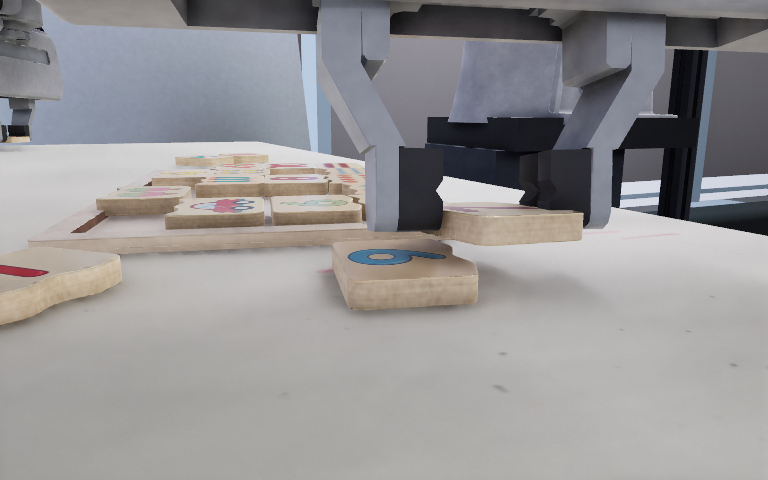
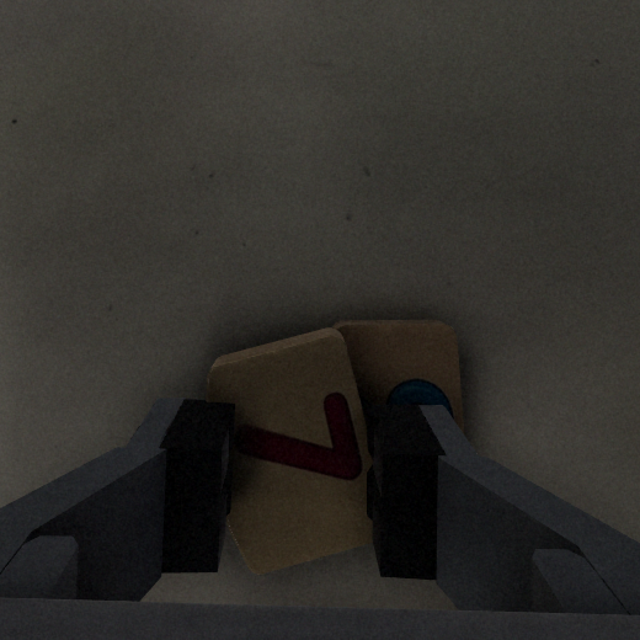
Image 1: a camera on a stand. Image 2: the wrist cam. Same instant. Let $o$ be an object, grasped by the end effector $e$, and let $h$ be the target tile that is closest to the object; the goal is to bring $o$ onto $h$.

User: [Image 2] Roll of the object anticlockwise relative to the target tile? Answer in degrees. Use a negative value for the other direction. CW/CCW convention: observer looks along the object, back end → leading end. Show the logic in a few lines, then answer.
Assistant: Across its leading end, its midline runs from [221, 454] to [363, 416]
Matched to the target tile, that would run from [219, 436] to [365, 434]
So it's rolled about 14° anticlockwise
So: 14
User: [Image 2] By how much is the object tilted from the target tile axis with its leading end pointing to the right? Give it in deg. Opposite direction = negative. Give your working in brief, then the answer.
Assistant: Leading end at [292, 435]
10 mm back along its center line: [292, 466]
If it were straight, that would be at [293, 461]
The difference has a component of 2.5 px to the left
At about 6.03 px/mm, that's 2.5 / 6.03 = 0.4 mm
Its back end leans asin(0.4 / 10) = 2° that way, so its leading end points to the right
So: 2
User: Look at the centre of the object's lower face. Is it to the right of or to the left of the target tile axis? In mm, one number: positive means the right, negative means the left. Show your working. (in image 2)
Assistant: Leading end at [292, 435], target tile at [396, 416]
Gap along the axis ≈ 4.2 mm
Pushed straight on, it lands at [292, 426]
Its miss has a component of 101.5 px to the left
Scale that way ≈ 4.93 px/mm
Offset = 101.5 / 4.93 = 20.6 mm
So: -20.6
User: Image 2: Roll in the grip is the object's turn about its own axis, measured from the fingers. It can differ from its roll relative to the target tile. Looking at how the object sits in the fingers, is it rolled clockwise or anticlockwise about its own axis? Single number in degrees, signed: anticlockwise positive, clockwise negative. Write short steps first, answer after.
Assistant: Across its leading end, its midline runs from [221, 454] to [363, 416]
Square in the fingers, that would run from [220, 433] to [365, 437]
So it's rolled about 16° anticlockwise
So: 16
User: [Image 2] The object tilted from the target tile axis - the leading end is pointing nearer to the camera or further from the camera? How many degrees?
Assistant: nearer, 4 deg
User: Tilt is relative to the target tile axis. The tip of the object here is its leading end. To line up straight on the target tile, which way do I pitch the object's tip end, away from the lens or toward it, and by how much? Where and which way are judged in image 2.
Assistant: Away from the lens, 4°
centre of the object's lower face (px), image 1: [489, 233]
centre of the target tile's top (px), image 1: [401, 256]
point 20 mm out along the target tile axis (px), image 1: [402, 165]
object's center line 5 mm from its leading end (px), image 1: [490, 211]
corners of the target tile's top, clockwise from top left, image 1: [329, 241], [439, 237], [490, 274], [348, 281]
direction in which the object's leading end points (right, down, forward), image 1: [-0.01, 0.99, 0.13]
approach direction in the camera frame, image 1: [0.00, 0.98, 0.21]
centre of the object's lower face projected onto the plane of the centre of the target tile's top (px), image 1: [489, 250]
